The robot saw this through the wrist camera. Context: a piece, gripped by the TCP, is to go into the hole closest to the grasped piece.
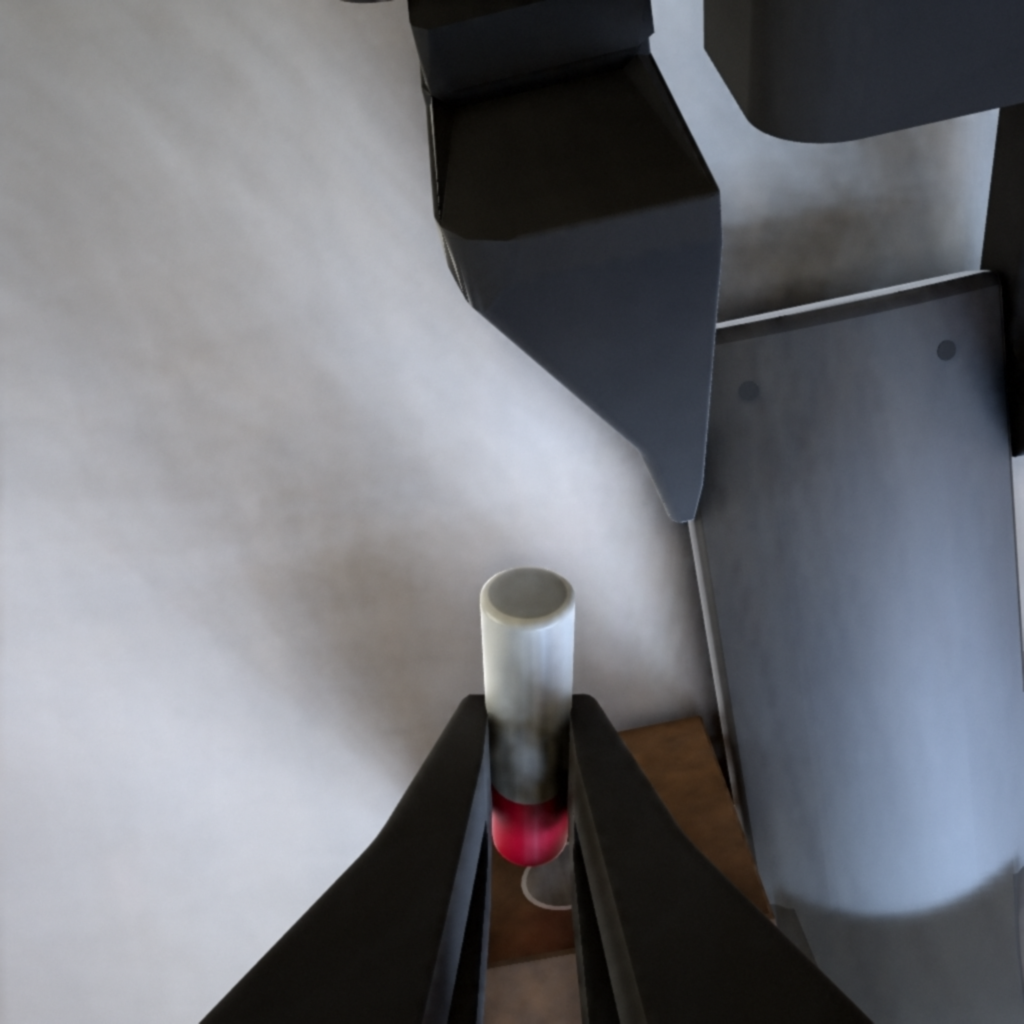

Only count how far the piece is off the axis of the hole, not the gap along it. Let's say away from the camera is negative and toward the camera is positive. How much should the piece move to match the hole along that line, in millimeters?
+1 mm
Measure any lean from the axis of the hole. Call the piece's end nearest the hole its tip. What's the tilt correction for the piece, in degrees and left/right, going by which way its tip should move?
9° right
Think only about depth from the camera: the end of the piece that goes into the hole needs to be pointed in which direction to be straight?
Toward the camera
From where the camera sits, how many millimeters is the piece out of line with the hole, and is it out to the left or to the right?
4 mm, to the left
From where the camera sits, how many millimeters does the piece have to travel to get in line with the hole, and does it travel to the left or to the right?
4 mm, to the right
